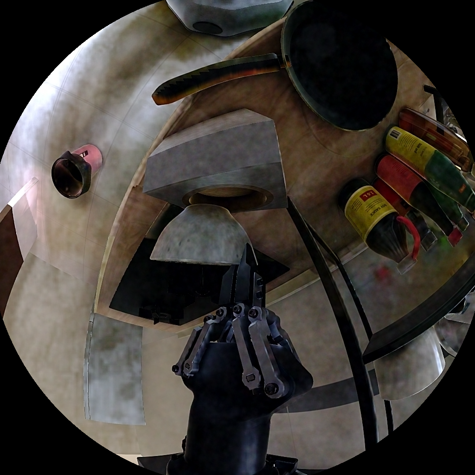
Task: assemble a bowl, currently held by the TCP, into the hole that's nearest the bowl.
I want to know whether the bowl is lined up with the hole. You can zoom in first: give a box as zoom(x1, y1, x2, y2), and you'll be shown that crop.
zoom(90, 120, 290, 320)
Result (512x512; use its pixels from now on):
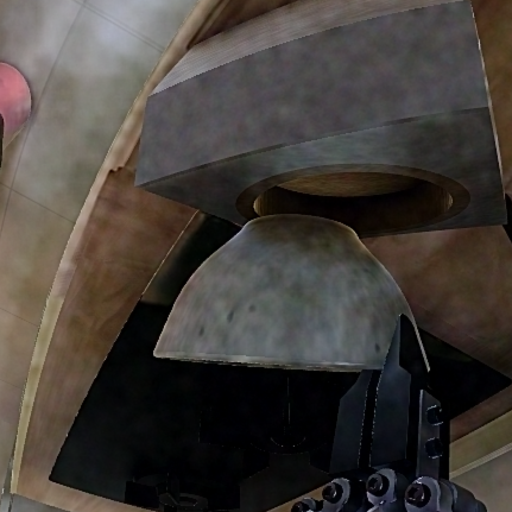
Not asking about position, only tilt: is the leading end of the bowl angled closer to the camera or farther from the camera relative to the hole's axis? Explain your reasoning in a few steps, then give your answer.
If it were straight, the bowl would be seen about 76° from end-on
It's seen about 72° from end-on
Its back end leans 76 - 72 = 4° closer to the camera, so its leading end points farther from the camera
Final answer: farther
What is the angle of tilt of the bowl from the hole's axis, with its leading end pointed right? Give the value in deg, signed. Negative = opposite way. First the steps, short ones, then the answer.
Leading end at (300, 234)
50 mm back along its center line: (292, 350)
If it were straight, that would be at (302, 351)
The difference has a component of 9.4 px left
At about 2.39 px/mm, that's 9.4 / 2.39 = 3.9 mm
Its back end leans asin(3.9 / 50) = 4° that way, so its leading end points right
Final answer: 4
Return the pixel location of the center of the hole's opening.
(353, 208)
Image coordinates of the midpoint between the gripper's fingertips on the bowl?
(400, 313)
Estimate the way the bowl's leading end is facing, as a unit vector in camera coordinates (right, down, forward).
[0.03, -0.98, 0.17]
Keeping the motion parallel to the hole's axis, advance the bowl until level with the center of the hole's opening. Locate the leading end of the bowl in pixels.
(300, 207)
